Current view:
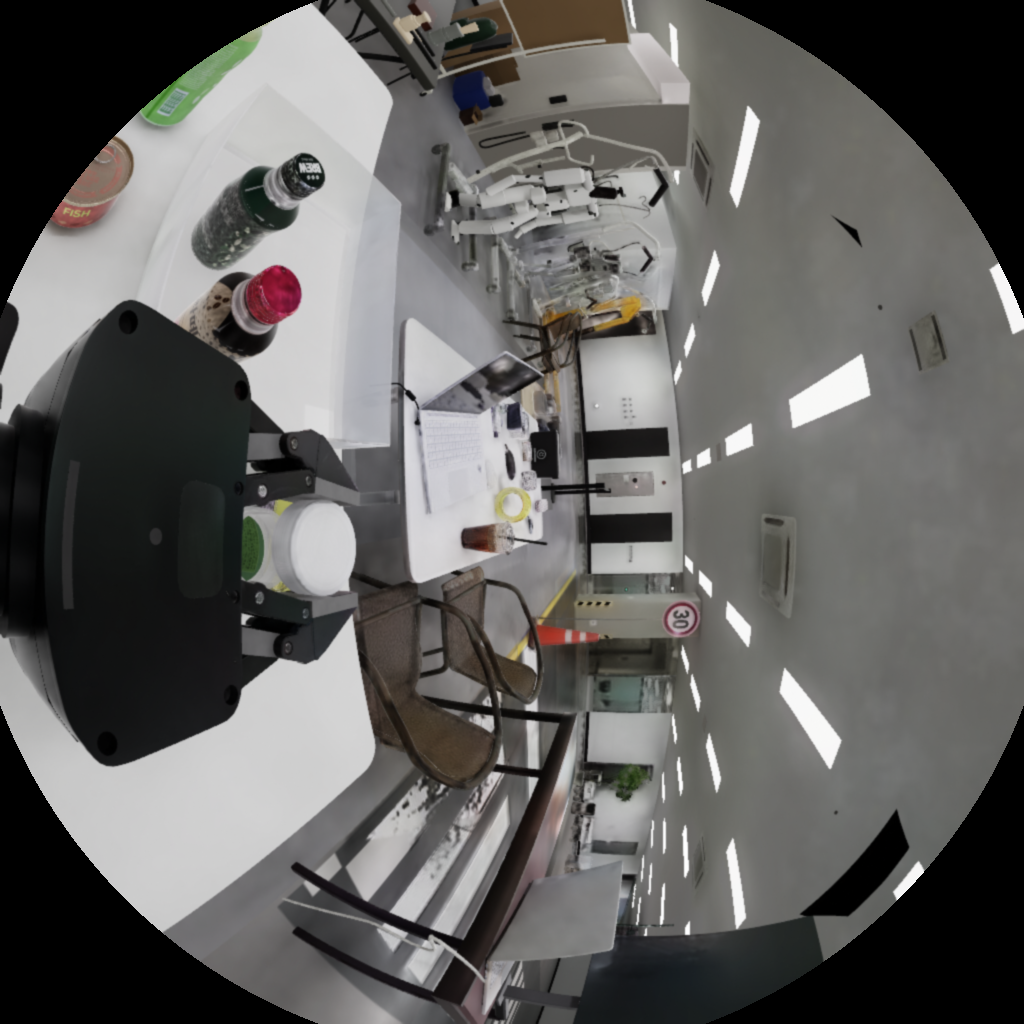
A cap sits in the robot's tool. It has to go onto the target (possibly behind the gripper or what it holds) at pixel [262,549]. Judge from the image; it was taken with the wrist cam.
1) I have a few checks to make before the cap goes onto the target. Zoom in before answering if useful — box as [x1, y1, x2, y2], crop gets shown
[150, 470, 350, 670]
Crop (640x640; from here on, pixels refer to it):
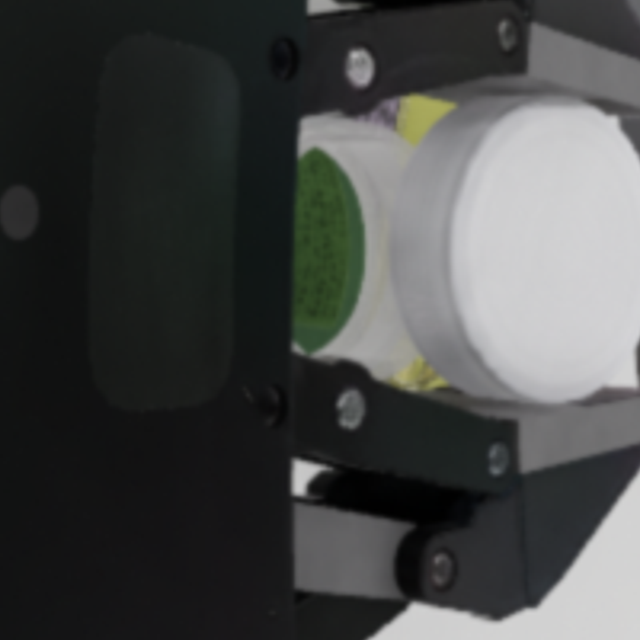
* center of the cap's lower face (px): [503, 247]
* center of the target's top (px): [360, 253]
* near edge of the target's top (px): [252, 248]
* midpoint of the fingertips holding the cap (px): [586, 251]
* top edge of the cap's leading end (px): [510, 96]
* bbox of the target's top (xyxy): [252, 120, 455, 385]
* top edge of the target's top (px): [366, 120]
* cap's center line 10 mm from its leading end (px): [555, 249]
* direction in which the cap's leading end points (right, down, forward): [-0.96, 0.03, 0.28]
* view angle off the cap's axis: 43°
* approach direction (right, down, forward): [-0.96, 0.03, 0.29]
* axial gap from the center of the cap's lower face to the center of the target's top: 18.2 mm
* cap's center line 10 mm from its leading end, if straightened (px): [555, 249]
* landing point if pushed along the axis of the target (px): [420, 244]
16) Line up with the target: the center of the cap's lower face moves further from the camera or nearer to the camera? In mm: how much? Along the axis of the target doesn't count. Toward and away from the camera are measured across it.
nearer, 10.8 mm
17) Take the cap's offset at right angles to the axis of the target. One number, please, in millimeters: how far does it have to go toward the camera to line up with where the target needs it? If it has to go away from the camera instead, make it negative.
+10.8 mm
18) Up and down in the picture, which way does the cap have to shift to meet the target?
Down
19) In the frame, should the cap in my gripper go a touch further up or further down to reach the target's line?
down
